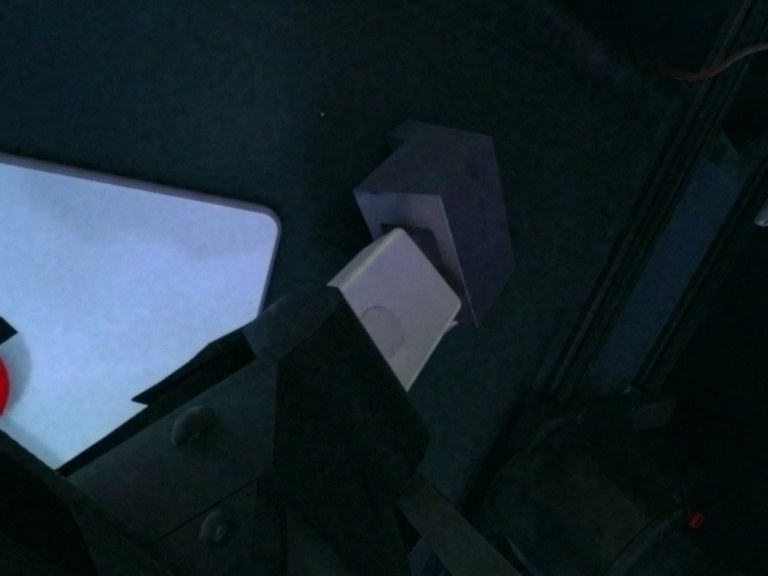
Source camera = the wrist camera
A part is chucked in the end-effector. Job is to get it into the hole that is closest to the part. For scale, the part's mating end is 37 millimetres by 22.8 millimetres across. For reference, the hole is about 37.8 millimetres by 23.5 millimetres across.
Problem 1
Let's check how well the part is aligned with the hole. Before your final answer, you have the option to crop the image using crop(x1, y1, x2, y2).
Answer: crop(300, 180, 510, 390)
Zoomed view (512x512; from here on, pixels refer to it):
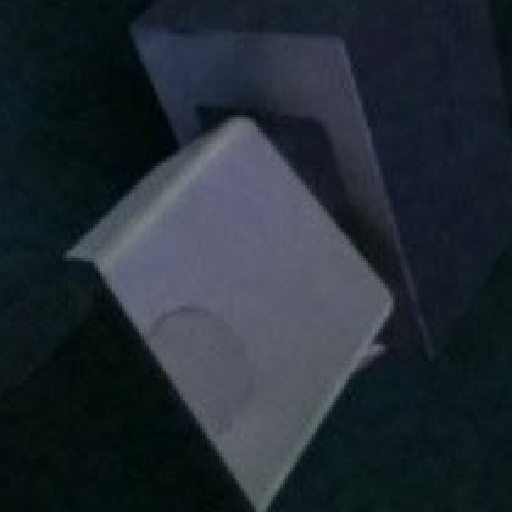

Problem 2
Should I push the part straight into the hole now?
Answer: Not yet. Tilt the part's back end 8.2° away from the camera, pivoting on its leading end. Roll it 29.4° clockwise, as seen from its back end. Then push it straight in.
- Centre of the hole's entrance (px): [290, 210]
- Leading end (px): [279, 228]
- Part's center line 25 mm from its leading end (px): [190, 333]
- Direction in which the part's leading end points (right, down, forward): [0.53, -0.59, 0.60]
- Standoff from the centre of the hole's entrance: 4.0 mm
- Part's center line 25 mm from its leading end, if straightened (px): [185, 345]
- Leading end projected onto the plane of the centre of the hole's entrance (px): [293, 210]
